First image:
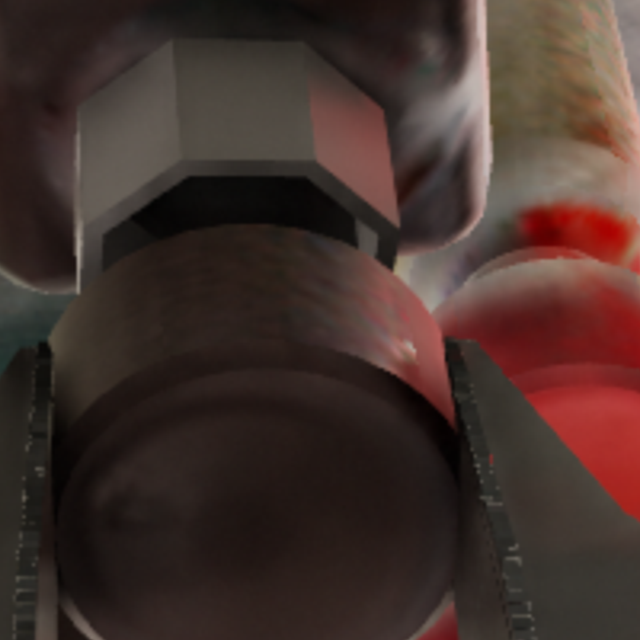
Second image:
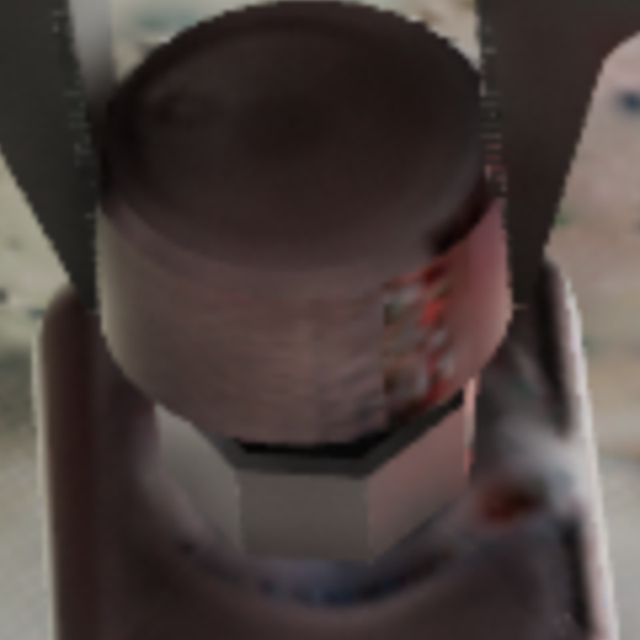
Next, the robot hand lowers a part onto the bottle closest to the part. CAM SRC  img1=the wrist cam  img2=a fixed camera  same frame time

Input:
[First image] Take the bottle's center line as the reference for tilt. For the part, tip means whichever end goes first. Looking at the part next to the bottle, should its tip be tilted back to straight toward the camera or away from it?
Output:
Its tip should be tilted back toward the camera.
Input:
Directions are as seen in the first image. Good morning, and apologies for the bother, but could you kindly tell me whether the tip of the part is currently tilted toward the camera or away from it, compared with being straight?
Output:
Away
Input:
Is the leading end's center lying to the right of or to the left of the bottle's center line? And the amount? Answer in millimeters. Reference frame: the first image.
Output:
Left, 0.3 mm
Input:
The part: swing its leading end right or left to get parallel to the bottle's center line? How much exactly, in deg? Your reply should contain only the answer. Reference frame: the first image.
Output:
0°
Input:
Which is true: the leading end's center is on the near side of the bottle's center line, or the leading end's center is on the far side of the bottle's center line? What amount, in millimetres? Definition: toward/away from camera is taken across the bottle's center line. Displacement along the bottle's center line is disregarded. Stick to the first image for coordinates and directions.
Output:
Far side, 2.2 mm
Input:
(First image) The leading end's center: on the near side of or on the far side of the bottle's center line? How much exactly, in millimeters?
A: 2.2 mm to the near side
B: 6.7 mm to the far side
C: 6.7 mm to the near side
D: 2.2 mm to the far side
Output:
D
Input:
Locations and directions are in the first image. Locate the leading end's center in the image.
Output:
(244, 398)
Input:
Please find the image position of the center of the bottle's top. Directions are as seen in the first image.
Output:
(238, 275)
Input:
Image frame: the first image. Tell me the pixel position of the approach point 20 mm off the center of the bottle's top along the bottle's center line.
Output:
(258, 506)
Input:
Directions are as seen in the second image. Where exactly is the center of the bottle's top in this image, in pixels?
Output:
(315, 338)
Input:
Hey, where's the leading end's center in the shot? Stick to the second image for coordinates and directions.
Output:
(307, 298)
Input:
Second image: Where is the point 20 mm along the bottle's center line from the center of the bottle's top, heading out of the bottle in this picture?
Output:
(303, 181)
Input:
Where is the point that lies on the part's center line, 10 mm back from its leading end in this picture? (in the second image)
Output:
(299, 189)
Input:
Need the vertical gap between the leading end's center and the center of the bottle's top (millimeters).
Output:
9.0 mm
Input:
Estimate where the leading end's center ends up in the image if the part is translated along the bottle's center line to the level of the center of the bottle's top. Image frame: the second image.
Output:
(312, 367)
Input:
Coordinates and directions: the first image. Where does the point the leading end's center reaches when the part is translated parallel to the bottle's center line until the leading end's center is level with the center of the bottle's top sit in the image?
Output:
(236, 298)
